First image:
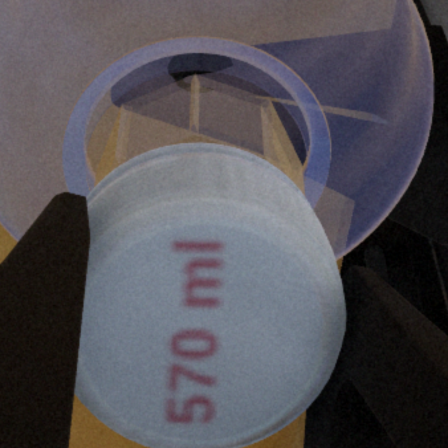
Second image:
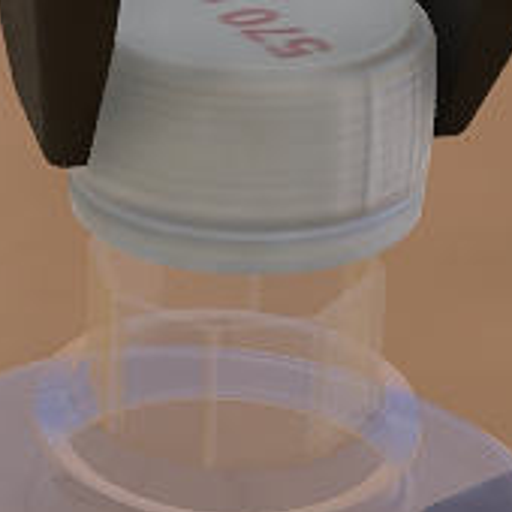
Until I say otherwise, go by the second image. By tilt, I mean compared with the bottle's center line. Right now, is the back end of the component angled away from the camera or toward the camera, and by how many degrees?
Away from the camera, 7 degrees
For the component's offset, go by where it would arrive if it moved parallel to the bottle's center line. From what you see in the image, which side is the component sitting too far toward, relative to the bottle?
The right
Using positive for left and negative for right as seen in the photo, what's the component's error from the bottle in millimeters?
-0.8 mm
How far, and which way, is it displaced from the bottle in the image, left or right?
0.8 mm right
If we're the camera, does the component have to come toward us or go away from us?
away from us
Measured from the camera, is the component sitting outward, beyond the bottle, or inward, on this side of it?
Inward
